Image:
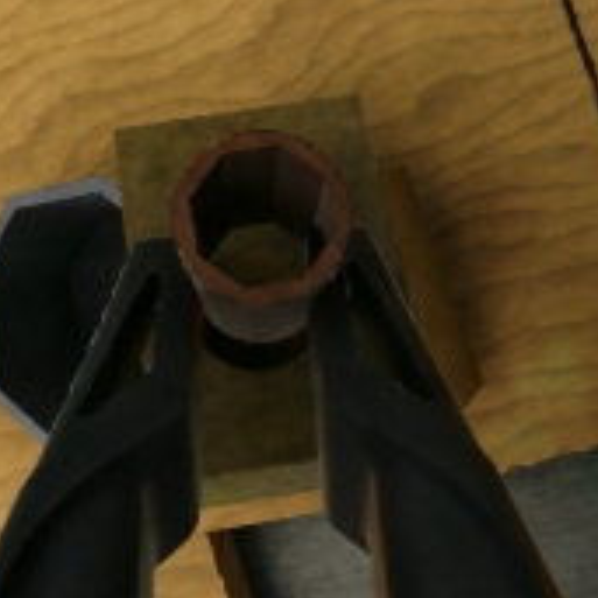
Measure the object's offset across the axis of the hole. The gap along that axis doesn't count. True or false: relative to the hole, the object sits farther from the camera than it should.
False
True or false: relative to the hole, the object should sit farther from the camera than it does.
True
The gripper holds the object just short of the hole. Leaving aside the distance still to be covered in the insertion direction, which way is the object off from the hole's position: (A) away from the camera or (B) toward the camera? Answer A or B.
B
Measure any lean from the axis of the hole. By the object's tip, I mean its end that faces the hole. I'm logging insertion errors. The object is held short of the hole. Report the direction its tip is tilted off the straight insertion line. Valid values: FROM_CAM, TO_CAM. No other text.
FROM_CAM
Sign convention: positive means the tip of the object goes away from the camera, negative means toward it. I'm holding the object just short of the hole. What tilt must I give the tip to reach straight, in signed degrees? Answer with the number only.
-12
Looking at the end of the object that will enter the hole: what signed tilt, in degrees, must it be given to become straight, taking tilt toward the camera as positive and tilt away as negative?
12°
